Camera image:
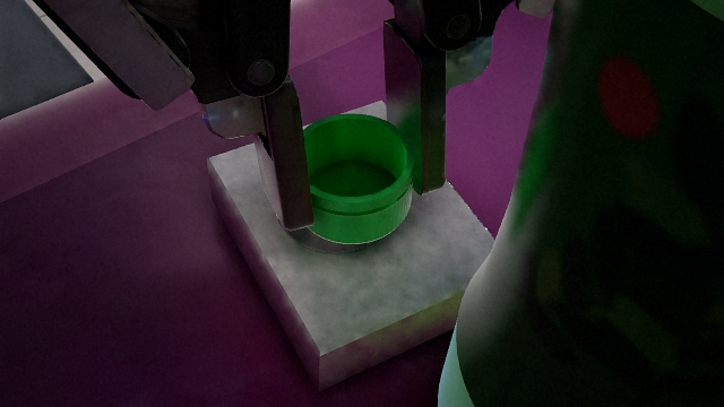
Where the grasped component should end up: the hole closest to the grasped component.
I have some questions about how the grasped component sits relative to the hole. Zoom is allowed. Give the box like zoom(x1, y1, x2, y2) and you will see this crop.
zoom(220, 100, 460, 340)
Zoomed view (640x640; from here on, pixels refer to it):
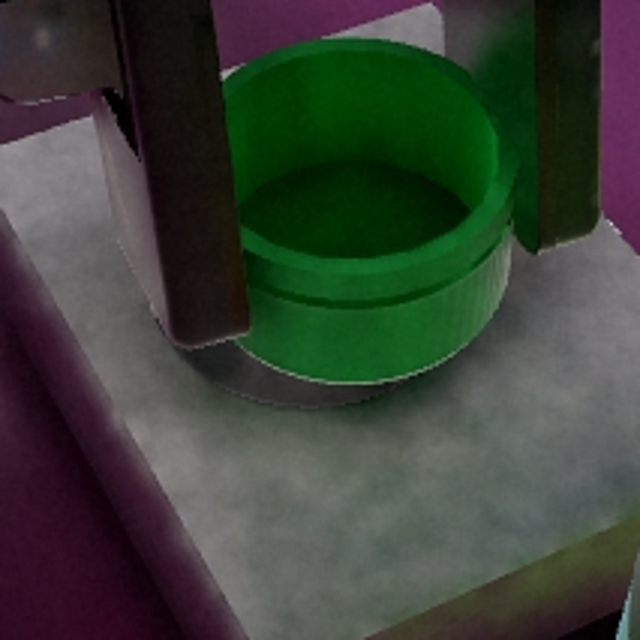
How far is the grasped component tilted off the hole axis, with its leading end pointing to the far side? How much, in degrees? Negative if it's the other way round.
-1
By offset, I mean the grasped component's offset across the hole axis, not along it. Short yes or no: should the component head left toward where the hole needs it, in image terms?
Yes
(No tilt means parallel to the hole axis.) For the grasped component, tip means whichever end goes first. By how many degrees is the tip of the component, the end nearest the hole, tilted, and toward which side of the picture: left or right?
3° to the right
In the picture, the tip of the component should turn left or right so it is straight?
left
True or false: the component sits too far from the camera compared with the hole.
False
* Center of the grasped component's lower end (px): (352, 273)
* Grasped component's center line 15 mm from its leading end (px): (351, 161)
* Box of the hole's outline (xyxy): [148, 166, 462, 406]
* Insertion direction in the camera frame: [-0.06, 0.65, 0.76]
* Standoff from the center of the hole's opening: 3 mm
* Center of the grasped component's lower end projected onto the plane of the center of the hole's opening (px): (351, 293)
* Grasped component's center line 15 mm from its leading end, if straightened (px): (360, 164)
